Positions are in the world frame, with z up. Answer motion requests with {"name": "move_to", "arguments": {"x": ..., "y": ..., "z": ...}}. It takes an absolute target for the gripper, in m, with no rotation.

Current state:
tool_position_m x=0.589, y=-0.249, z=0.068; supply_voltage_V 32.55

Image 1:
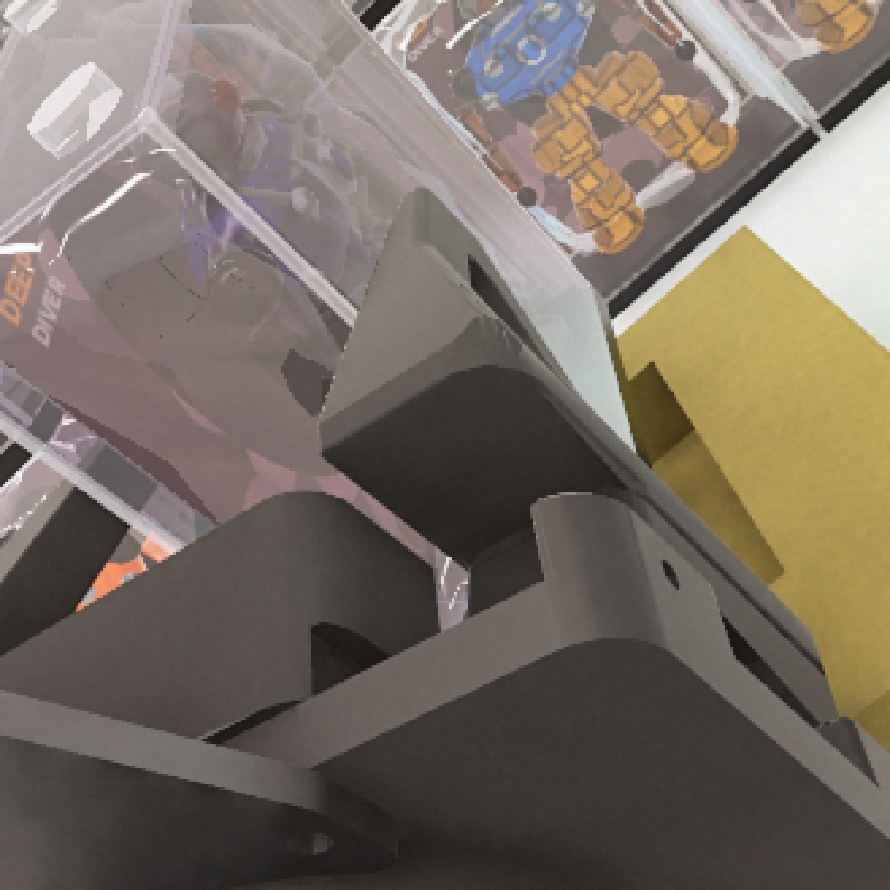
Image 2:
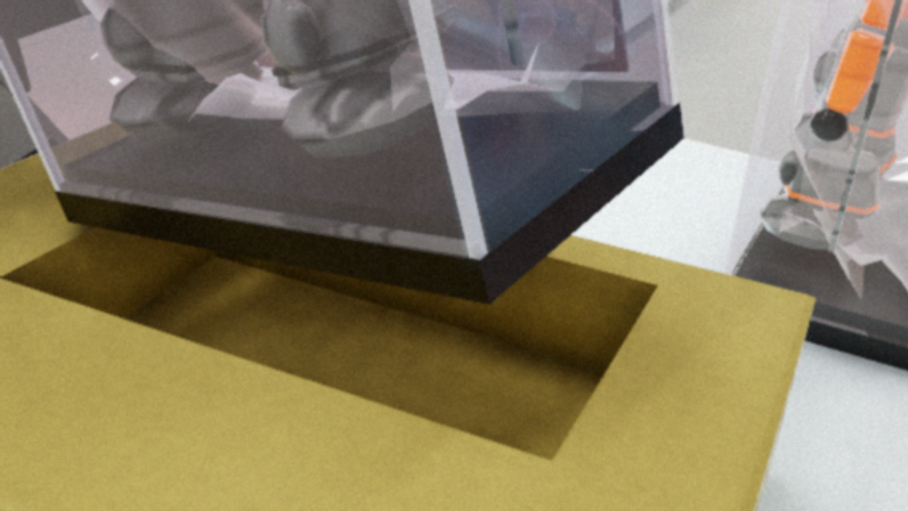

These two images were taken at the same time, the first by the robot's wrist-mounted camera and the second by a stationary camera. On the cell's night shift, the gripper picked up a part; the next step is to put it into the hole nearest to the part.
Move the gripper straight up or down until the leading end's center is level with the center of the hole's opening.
{"name": "move_to", "arguments": {"x": 0.589, "y": -0.249, "z": 0.054}}
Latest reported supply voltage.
32.55 V
